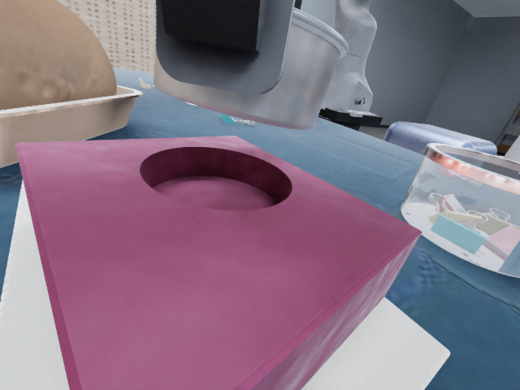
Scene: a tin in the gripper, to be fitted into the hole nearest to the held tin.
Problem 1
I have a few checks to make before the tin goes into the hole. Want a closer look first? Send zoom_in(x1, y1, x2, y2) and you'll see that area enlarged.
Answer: zoom_in(120, 0, 400, 280)
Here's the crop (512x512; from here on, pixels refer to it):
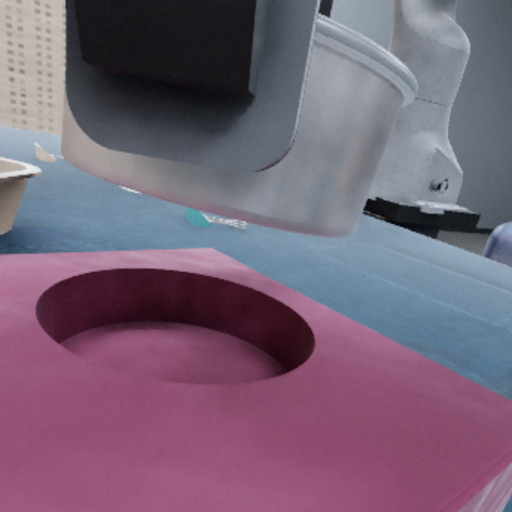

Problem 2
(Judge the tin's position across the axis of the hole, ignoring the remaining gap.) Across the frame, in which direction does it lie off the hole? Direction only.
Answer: right

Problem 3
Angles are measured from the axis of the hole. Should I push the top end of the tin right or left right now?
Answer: Left

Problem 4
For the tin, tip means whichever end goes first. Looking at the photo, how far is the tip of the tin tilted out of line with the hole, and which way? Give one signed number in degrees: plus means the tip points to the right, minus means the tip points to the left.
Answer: -4.3°

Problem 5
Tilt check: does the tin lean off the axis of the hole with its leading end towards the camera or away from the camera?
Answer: Towards

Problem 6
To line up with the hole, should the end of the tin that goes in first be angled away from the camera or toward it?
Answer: away

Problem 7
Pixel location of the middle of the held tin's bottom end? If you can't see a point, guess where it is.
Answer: (214, 196)

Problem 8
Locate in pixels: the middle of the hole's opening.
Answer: (184, 313)

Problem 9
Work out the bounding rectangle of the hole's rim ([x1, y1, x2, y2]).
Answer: [36, 268, 314, 384]

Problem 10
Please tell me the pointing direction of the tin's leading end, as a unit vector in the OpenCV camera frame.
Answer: [-0.26, 0.89, 0.38]

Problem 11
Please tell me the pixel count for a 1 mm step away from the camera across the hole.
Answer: 2.1

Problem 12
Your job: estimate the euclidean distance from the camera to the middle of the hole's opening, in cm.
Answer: 8.7 cm

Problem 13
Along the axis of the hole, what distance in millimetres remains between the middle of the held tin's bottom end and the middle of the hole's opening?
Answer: 21.5 mm

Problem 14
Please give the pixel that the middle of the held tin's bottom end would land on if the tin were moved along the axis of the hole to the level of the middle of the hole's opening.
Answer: (197, 316)

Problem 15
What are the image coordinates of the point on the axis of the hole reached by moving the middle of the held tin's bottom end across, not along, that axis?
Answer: (199, 193)

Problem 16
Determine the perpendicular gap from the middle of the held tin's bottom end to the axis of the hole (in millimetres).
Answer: 2.6
